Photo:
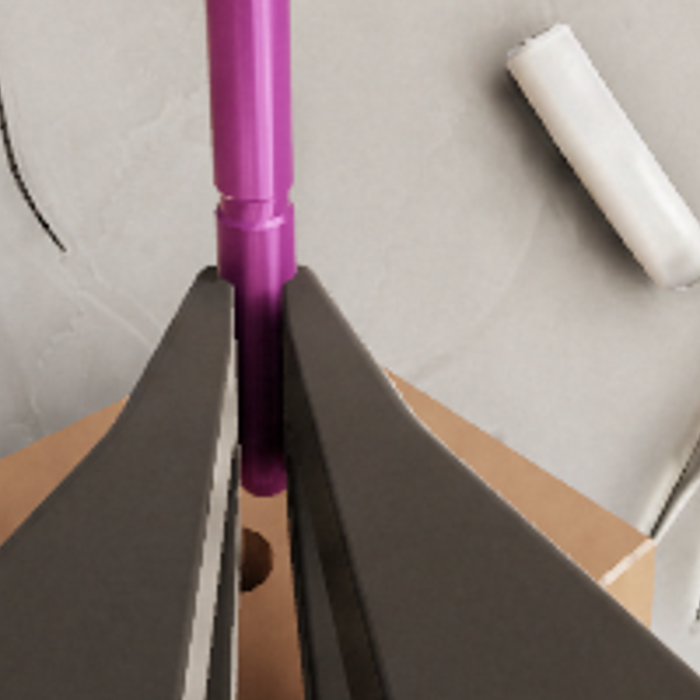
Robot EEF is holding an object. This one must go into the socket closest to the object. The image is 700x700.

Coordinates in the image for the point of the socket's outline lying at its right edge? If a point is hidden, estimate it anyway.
[274, 556]
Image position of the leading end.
[264, 478]
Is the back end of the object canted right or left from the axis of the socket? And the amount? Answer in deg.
right, 1°
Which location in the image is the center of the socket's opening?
[229, 559]
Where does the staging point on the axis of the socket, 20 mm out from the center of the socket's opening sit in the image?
[217, 403]
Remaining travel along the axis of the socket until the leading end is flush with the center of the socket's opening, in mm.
13 mm
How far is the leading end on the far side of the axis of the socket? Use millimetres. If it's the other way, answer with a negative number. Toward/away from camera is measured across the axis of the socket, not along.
-3
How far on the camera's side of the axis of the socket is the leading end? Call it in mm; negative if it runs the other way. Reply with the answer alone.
+3
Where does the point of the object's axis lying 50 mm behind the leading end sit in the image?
[247, 24]
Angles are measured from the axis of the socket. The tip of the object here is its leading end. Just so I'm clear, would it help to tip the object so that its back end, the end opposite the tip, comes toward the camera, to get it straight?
No
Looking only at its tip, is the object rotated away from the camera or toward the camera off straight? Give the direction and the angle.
Away from the camera, 2°
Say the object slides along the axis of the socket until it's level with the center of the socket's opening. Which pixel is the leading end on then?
[270, 576]
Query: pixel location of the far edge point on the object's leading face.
[262, 454]
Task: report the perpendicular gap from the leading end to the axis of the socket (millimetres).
5 mm
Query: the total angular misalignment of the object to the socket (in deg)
2°
